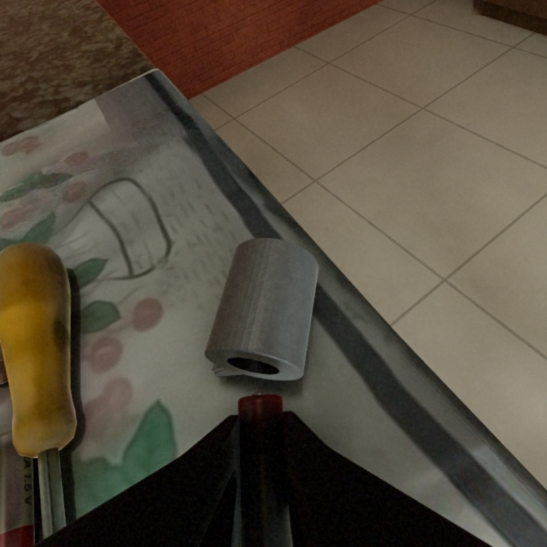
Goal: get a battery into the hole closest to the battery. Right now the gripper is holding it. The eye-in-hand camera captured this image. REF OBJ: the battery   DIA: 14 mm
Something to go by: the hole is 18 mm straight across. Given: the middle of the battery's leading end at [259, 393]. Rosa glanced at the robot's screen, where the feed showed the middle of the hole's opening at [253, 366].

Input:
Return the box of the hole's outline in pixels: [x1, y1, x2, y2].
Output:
[226, 357, 279, 374]

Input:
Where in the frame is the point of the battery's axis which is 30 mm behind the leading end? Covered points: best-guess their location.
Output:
[265, 508]

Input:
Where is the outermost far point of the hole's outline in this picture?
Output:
[252, 372]

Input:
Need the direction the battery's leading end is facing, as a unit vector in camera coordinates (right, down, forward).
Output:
[-0.07, -0.89, 0.46]

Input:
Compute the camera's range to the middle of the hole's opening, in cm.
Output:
11.5 cm

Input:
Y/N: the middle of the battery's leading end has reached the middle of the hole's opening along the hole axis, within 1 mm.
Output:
No

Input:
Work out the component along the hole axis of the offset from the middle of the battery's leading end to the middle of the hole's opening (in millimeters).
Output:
8.3 mm

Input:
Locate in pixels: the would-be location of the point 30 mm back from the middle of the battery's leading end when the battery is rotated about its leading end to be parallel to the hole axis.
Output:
[236, 507]

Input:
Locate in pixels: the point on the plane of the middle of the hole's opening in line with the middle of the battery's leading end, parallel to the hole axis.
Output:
[265, 367]

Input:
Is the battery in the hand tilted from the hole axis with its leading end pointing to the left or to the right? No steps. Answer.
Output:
Left

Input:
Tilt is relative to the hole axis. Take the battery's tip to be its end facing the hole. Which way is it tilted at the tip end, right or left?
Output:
left

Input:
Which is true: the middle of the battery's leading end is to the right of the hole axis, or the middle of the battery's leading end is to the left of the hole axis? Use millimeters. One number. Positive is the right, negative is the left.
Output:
4.0

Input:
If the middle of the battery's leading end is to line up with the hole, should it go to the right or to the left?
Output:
Left

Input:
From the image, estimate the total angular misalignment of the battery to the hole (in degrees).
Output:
15°
